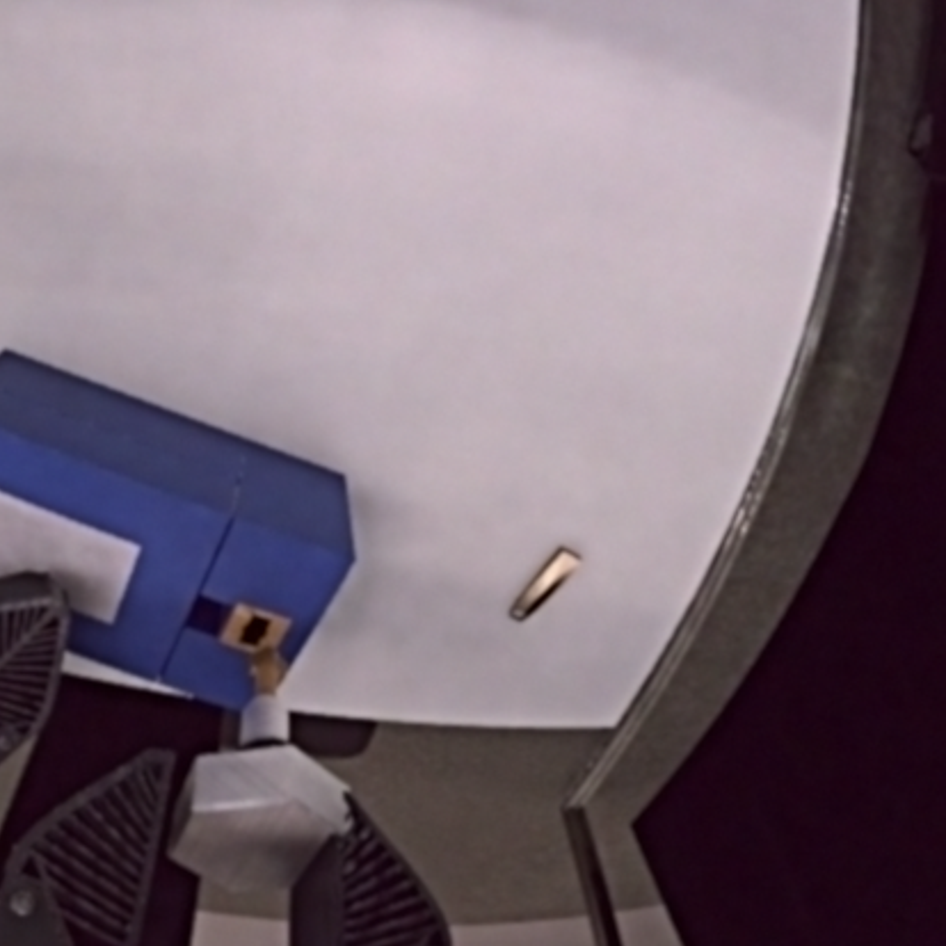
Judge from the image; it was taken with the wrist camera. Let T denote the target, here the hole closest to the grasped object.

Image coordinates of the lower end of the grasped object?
[267, 649]
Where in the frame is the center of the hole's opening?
[254, 632]
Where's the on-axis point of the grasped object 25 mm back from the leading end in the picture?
[265, 706]
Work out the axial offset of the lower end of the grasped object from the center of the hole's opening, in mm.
11.4 mm
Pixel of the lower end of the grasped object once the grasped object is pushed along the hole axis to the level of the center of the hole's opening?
[269, 624]
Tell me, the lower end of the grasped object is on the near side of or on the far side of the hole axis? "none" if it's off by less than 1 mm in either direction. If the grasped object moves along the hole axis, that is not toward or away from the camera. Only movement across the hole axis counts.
Near side
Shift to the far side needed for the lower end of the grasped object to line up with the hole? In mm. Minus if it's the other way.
3.8
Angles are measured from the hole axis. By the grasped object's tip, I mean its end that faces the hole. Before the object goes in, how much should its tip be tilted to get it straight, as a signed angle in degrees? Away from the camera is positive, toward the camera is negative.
-5°
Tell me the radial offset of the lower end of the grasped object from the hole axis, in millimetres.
5.8 mm
